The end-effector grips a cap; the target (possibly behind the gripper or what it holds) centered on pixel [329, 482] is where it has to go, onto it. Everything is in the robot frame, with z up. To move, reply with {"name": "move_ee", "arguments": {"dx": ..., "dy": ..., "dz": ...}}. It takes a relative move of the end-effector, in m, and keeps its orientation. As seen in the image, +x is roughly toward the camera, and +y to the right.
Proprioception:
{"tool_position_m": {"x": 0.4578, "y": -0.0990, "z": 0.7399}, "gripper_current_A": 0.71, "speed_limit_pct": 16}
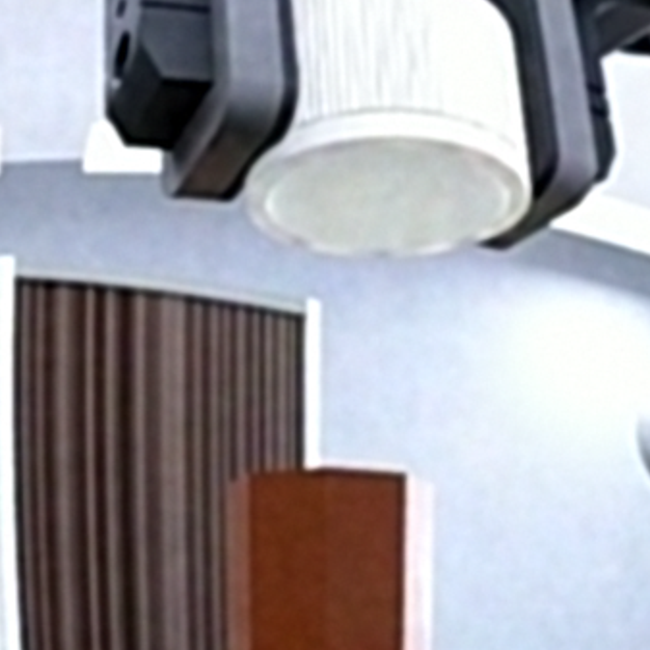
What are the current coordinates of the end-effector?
{"x": 0.4578, "y": -0.0990, "z": 0.7399}
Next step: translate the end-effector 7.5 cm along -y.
{"name": "move_ee", "arguments": {"dx": 0.0000, "dy": -0.0750, "dz": 0.0000}}
